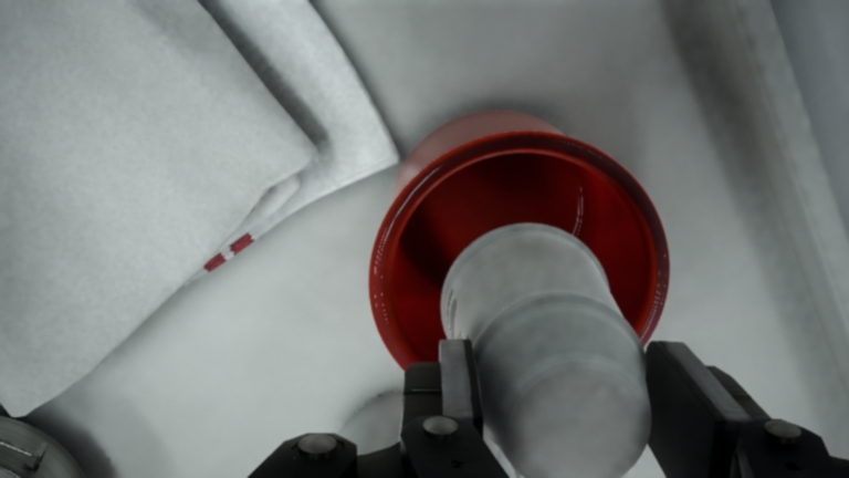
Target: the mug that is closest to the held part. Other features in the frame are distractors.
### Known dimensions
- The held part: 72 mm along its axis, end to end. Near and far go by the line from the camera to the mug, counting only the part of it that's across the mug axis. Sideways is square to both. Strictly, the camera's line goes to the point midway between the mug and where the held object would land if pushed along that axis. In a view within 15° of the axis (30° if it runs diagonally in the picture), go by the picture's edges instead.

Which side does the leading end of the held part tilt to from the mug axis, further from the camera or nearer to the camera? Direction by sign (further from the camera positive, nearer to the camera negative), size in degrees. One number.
4
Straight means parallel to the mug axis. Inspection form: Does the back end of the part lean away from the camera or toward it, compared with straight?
The back end leans 4° toward the camera.
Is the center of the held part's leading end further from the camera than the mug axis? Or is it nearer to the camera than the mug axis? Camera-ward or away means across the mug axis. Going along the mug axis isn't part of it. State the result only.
nearer
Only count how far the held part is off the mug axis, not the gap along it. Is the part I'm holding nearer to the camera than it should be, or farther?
It's nearer than it should be.
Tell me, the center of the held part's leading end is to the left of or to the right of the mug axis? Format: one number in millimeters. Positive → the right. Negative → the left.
-0.6
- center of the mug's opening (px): [518, 283]
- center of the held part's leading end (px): [524, 304]
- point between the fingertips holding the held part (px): [555, 382]
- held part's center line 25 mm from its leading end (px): [539, 338]
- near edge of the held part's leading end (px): [494, 228]
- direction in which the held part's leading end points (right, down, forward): [-0.02, -0.25, 0.97]
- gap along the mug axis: 25.8 mm
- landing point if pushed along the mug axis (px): [511, 270]
